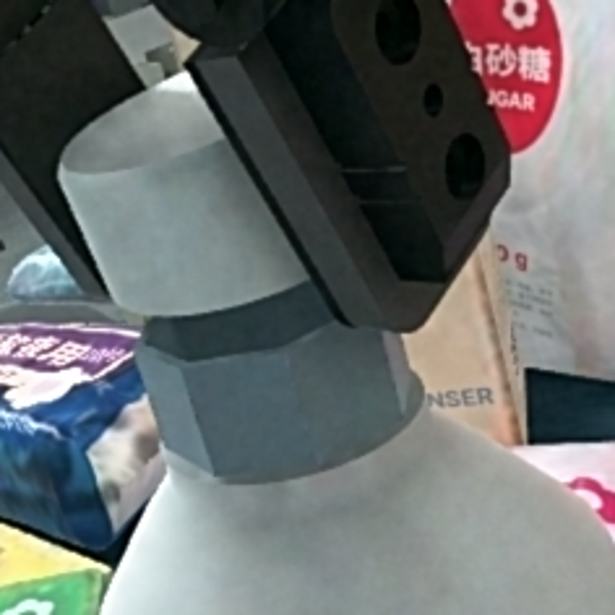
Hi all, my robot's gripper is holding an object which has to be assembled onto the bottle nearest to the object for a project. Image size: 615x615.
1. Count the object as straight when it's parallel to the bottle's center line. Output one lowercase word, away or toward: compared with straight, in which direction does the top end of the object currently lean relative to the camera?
toward

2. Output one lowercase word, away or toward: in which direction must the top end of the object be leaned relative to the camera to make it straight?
away

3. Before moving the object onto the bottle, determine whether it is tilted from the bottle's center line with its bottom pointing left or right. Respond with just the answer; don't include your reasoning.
Right

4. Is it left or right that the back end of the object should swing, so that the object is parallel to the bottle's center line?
Right

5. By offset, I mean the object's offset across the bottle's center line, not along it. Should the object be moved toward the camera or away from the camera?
toward the camera
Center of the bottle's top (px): (255,307)
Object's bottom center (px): (250,235)
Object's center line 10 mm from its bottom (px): (221,160)
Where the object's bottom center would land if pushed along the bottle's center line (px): (267,292)
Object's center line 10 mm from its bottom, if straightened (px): (227,156)
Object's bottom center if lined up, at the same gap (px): (238,249)
